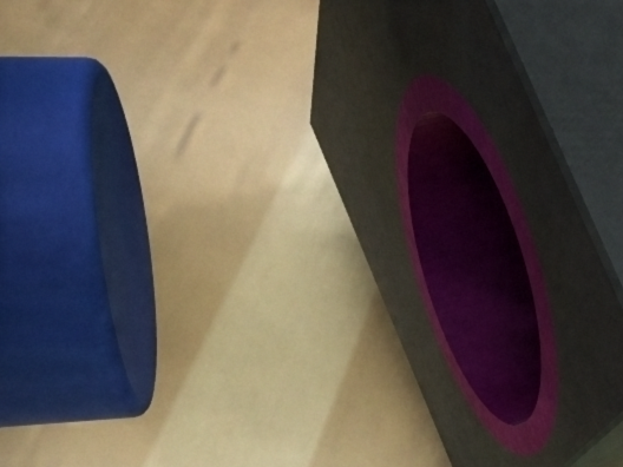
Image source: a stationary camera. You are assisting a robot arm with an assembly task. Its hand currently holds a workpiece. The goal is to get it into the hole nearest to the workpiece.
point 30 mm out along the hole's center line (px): [250, 337]
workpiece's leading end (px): [129, 243]
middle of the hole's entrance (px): [469, 275]
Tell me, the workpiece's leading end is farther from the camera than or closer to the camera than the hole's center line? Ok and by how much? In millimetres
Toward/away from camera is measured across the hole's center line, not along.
closer, 5 mm
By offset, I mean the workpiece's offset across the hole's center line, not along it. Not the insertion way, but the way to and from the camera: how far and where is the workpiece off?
5 mm too close to the camera
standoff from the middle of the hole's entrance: 40 mm
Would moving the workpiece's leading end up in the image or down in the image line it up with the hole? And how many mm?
down, 14 mm
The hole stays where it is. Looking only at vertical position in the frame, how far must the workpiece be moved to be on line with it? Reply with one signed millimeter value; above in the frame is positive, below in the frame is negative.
-14 mm
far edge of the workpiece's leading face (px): [152, 252]
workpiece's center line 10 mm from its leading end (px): [32, 246]
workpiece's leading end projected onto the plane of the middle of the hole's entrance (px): [450, 167]
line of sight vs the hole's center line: 72°
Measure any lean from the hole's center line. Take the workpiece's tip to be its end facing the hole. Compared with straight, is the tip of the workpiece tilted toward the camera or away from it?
The tip is tilted 10° toward the camera.
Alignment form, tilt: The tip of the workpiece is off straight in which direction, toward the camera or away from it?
The tip is off straight by 10° toward the camera.
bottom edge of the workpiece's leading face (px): [149, 415]
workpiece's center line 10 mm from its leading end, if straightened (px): [35, 265]
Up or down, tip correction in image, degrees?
Up 13°
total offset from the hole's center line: 15 mm
